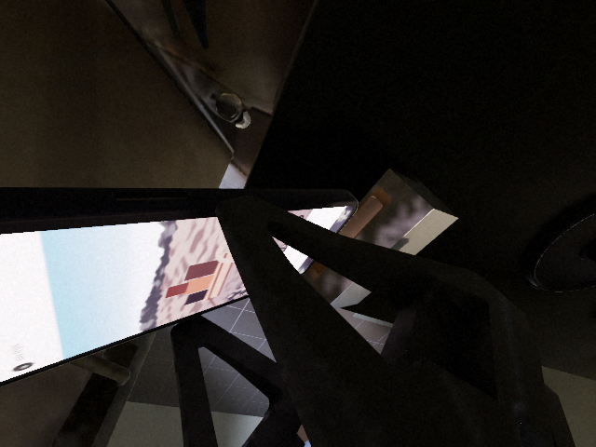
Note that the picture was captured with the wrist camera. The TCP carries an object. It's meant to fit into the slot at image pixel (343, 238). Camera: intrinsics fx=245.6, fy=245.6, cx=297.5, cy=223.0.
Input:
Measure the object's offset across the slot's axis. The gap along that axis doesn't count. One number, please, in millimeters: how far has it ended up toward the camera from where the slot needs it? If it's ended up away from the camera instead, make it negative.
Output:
+12.7 mm
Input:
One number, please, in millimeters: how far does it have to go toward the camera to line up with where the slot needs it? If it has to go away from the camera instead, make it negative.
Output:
-12.7 mm
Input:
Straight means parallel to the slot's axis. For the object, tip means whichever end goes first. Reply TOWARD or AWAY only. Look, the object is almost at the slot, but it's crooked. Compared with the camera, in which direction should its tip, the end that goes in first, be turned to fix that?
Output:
TOWARD
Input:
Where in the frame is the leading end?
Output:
(325, 238)
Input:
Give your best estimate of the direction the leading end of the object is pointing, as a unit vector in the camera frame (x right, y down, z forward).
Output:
[0.71, -0.10, 0.70]
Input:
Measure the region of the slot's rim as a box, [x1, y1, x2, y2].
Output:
[311, 194, 383, 275]
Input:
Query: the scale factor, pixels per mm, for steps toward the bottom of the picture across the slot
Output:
1.3
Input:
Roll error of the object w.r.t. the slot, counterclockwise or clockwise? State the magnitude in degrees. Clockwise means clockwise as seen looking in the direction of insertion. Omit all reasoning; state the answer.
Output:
1° clockwise
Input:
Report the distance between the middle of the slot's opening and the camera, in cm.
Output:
19.9 cm
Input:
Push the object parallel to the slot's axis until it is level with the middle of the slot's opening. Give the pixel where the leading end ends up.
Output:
(356, 241)
